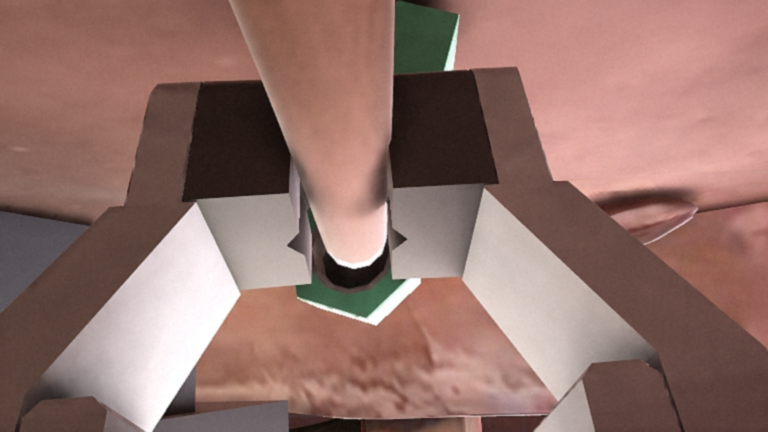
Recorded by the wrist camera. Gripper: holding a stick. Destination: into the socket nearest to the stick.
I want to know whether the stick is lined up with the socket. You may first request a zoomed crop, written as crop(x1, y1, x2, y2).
crop(220, 140, 480, 400)
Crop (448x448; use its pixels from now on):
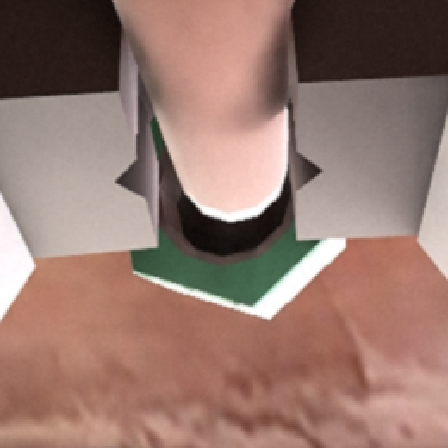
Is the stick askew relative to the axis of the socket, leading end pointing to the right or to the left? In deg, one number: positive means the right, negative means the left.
-5
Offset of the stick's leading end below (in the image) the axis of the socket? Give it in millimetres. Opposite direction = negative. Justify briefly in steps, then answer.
Leading end at (233, 166), socket at (225, 186)
Gap along the axis ≈ 18.2 mm
Pushed straight in, it lands at (249, 194)
Its miss has a component of 9.0 px toward the bottom of the picture
Scale that way ≈ 7.75 px/mm
Offset = 9.0 / 7.75 = 1.2 mm
=> +1.2
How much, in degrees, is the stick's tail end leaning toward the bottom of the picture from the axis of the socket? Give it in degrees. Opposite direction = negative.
+5
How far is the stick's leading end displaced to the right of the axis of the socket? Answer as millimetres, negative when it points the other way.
+3.2
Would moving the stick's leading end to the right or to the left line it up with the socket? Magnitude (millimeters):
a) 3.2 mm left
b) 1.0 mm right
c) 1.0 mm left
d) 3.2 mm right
a
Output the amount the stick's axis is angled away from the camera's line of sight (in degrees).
7°
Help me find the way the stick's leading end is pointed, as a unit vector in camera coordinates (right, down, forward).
[-0.02, 0.15, 0.99]
